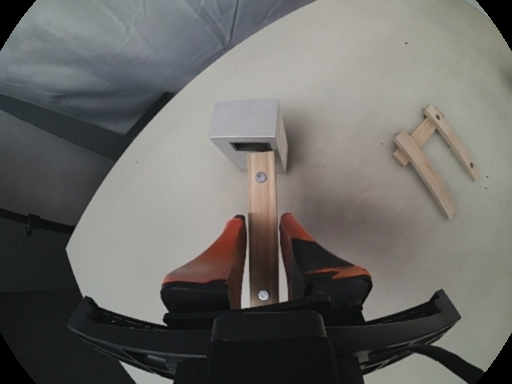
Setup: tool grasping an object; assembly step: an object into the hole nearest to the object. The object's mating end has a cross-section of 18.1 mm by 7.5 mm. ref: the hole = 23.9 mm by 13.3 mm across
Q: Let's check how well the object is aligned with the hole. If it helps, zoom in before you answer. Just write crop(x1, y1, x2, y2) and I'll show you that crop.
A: crop(200, 130, 320, 250)
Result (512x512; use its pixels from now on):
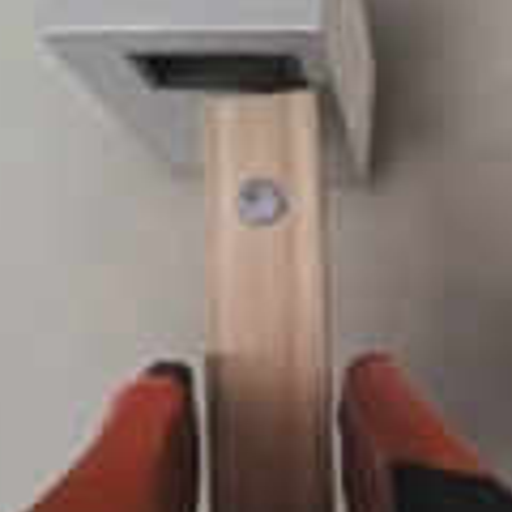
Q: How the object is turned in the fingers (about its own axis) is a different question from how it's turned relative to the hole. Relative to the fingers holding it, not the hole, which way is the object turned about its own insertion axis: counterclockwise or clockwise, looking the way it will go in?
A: Counterclockwise
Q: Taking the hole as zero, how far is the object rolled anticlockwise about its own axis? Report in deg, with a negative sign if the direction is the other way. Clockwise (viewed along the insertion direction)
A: -1.7
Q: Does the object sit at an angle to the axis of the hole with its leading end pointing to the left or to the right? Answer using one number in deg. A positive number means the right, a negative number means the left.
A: -7.9
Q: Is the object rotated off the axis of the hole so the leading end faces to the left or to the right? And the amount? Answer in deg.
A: Left, 7.9 degrees
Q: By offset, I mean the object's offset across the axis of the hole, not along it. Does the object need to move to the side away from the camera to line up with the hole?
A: Yes
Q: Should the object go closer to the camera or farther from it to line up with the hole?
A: Farther
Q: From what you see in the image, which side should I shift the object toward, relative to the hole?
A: The left
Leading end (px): (261, 102)
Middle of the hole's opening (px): (219, 72)
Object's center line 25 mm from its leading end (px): (266, 253)
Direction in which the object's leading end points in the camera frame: [-0.02, -0.98, 0.21]
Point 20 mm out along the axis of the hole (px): (204, 185)
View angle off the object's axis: 66.9 degrees
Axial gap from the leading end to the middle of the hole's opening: 6.2 mm
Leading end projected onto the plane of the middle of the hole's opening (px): (266, 68)
